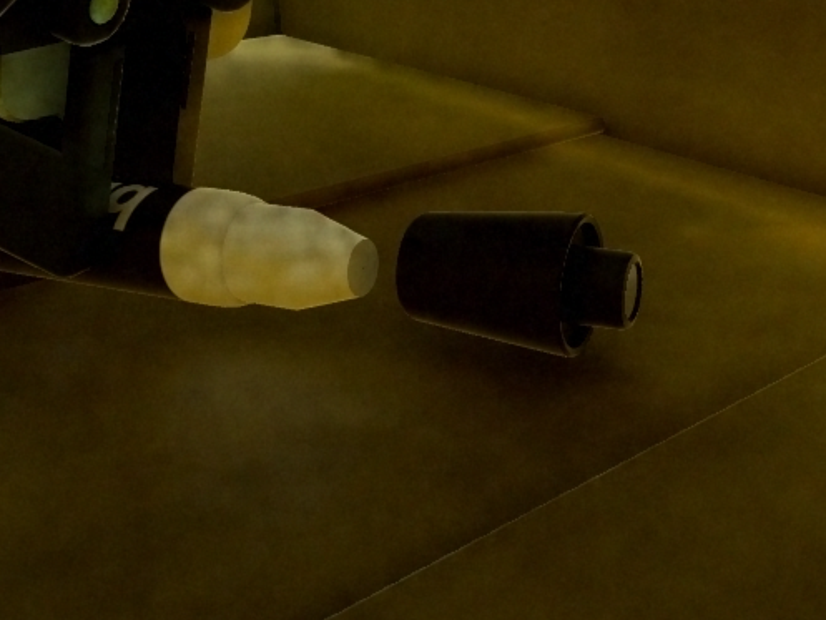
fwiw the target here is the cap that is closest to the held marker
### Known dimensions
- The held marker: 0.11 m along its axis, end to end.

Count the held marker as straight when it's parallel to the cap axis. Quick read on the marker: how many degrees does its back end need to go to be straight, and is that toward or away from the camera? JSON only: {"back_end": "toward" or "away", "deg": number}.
{"back_end": "toward", "deg": 2}
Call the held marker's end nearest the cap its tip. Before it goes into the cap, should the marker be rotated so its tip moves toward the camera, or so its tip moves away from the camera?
It should be rotated so its tip moves away from the camera.
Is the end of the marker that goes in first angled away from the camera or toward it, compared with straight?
toward
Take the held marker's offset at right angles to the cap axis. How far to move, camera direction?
5.8 mm away from the camera.
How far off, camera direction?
5.8 mm too close to the camera.
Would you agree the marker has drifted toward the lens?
Yes
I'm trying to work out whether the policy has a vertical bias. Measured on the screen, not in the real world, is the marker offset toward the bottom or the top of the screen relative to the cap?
Bottom
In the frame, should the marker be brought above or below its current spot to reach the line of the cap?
Above
